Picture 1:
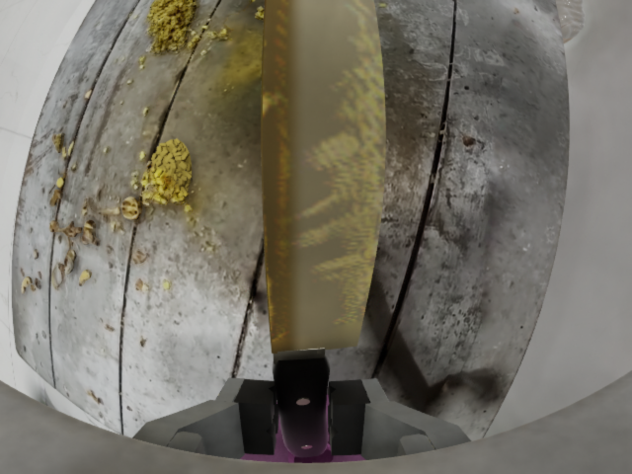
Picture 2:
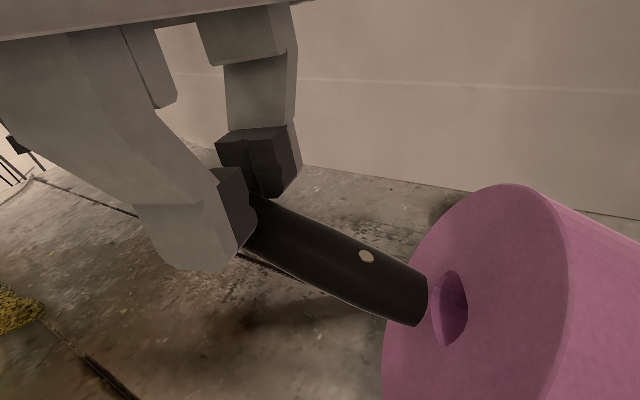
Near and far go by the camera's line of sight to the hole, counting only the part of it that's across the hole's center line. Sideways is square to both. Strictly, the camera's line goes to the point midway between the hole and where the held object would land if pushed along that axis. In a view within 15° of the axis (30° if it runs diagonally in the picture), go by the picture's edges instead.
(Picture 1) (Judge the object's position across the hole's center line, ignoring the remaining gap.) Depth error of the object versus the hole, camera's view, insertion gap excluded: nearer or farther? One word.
farther

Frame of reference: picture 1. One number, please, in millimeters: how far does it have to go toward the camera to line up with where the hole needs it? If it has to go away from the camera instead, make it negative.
+2.4 mm

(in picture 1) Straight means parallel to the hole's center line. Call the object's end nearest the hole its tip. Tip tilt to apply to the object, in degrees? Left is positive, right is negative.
-9°

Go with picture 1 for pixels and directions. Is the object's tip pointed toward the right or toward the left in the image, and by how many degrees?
Toward the left, 9°

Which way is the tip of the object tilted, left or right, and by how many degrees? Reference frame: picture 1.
Left, 9 degrees
